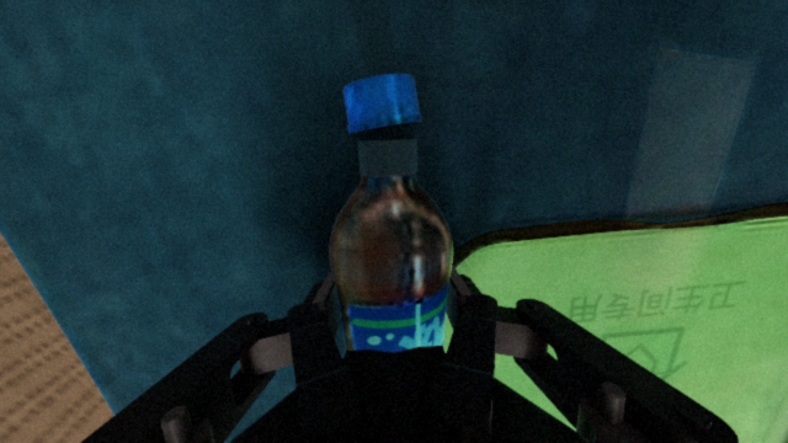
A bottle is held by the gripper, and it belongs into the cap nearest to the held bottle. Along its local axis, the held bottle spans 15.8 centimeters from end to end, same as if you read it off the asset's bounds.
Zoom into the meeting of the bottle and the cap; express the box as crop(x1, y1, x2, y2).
crop(270, 100, 480, 310)
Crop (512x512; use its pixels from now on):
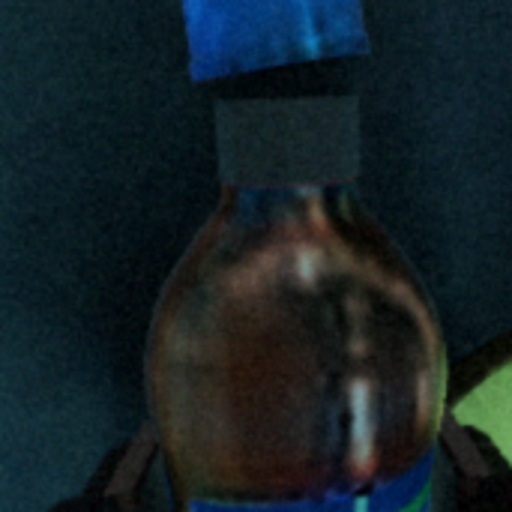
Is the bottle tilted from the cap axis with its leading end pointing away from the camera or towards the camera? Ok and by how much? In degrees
away, 1°
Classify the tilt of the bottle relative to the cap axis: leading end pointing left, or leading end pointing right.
right
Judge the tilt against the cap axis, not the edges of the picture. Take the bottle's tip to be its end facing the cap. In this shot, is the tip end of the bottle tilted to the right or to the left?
It's tilted to the right.
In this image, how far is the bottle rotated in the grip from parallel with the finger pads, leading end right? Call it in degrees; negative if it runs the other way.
1
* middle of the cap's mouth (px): (281, 66)
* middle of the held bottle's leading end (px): (286, 98)
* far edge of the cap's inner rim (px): (281, 68)
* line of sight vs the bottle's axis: 90°
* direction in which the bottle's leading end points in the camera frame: [-0.03, -0.95, -0.30]
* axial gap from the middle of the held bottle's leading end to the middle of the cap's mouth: 5.3 mm
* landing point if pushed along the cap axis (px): (281, 67)
